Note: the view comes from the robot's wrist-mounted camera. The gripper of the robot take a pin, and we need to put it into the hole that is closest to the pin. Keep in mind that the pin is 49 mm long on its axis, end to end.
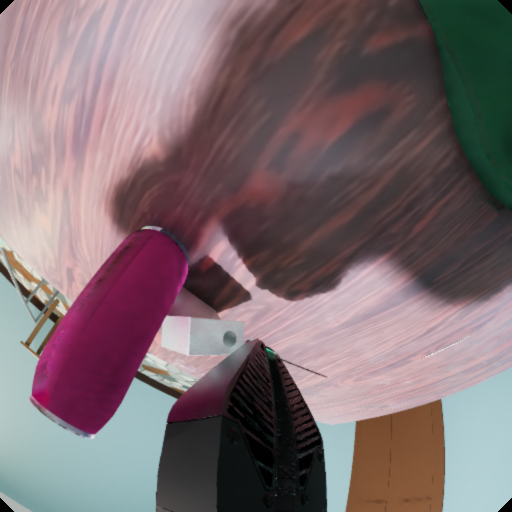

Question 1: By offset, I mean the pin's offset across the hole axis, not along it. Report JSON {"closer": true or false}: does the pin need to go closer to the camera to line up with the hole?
{"closer": true}
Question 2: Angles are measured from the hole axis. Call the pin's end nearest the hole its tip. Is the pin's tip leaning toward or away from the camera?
It's leaning away from the camera.
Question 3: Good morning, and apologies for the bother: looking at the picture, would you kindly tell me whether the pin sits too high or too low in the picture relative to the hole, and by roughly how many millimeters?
Too low, by 2 mm
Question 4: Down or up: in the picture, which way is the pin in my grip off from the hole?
down
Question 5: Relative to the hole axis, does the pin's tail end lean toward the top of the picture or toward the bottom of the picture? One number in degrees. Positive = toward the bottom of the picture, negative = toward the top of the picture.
+11
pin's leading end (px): (249, 345)
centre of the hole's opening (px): (229, 339)
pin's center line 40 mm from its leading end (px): (308, 370)
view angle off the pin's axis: 38°
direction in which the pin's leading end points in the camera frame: [-0.58, 0.03, 0.81]
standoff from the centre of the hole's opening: 10 mm
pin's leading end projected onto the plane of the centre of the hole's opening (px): (236, 343)
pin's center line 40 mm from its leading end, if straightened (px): (317, 350)
